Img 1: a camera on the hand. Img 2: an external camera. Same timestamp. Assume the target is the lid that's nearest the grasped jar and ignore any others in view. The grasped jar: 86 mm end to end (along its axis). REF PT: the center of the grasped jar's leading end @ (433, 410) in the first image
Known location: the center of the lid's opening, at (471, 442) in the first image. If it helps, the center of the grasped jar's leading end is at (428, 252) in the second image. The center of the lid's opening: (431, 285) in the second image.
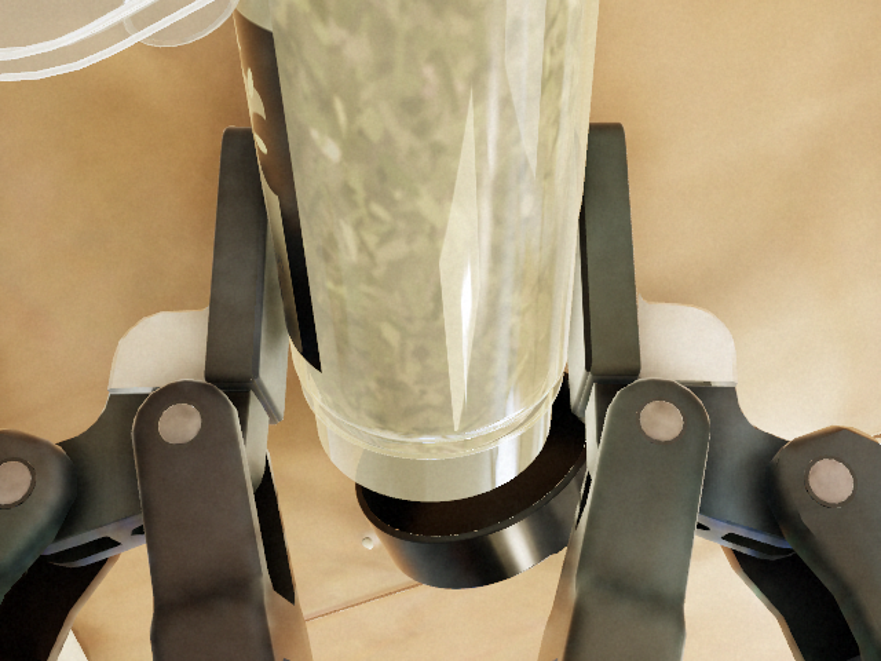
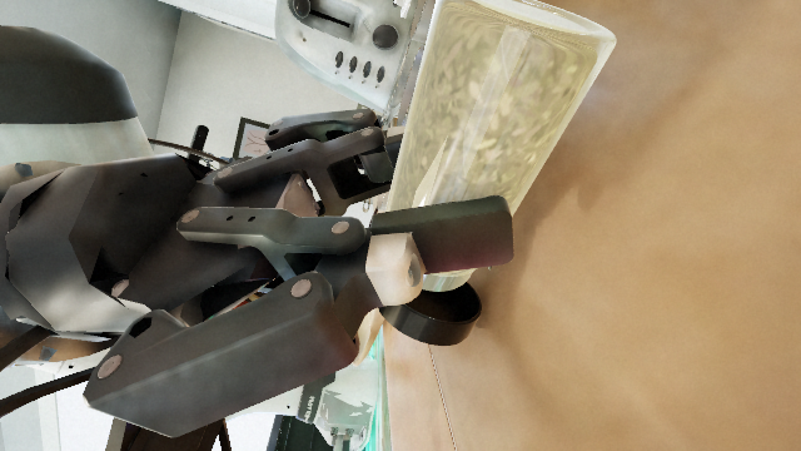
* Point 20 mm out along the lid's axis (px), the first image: (431, 355)
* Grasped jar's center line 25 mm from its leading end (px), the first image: (428, 287)
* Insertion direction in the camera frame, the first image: [0.35, 0.78, 0.52]
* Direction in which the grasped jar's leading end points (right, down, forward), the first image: [0.03, 0.77, 0.64]
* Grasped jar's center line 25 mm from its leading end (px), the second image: (447, 205)
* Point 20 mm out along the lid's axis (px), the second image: (449, 245)
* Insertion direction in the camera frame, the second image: [-0.31, 0.87, 0.38]
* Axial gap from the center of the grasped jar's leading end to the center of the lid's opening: 13.8 mm
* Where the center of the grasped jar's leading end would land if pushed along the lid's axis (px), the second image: (416, 279)
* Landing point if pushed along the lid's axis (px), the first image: (462, 470)

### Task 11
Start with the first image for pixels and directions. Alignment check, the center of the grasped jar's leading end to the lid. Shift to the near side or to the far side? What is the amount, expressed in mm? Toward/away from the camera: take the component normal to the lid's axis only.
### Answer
5.7 mm to the far side

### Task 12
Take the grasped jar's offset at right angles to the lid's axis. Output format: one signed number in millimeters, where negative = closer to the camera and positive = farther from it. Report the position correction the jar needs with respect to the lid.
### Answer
5.7

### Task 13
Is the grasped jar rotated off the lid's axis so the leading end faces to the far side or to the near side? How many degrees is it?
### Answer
11° to the far side

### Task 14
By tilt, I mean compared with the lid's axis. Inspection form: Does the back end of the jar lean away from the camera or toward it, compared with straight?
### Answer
The back end leans 11° toward the camera.

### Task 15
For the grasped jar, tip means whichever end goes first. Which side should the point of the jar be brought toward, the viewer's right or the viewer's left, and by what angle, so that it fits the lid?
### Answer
The viewer's right, 16°
